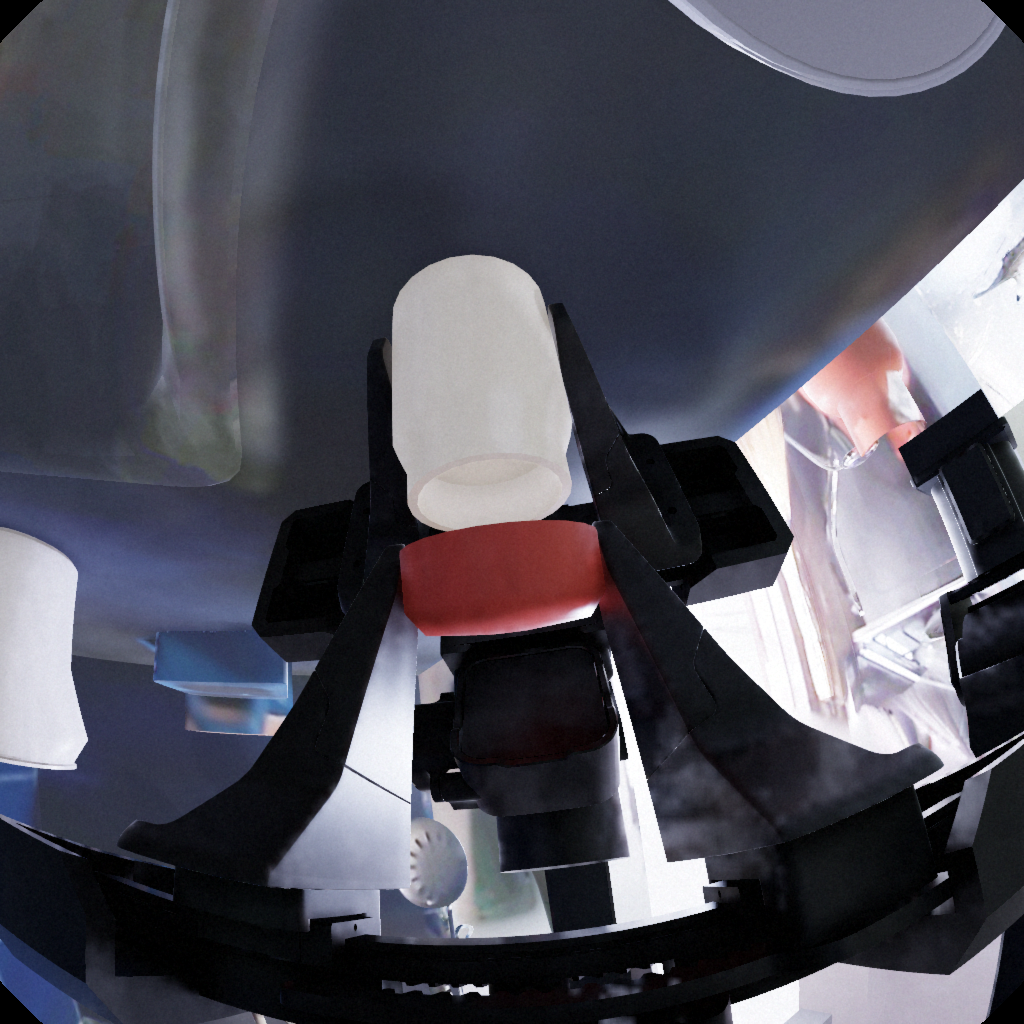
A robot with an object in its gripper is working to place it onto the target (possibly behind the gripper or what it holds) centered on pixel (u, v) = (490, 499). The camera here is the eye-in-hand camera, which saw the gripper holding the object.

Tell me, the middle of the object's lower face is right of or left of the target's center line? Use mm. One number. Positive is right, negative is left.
+0.5
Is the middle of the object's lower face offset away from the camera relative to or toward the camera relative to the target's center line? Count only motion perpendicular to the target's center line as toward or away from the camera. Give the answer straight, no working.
Away
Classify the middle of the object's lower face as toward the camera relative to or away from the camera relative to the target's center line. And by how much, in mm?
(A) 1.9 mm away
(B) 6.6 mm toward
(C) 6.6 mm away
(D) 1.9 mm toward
C
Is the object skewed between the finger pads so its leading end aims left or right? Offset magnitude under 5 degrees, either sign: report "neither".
neither
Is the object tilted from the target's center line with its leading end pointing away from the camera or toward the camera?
Toward
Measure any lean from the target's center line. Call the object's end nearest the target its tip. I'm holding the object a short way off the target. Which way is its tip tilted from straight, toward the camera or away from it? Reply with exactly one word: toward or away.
toward
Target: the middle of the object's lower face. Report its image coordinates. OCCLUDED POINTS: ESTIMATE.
[498, 547]
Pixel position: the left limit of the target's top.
[408, 509]
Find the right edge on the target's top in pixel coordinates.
[572, 489]
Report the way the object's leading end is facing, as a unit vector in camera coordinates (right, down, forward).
[-0.12, -0.96, 0.26]
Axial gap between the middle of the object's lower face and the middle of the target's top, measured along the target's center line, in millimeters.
8.0 mm
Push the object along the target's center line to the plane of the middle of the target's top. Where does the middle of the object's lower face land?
[494, 513]
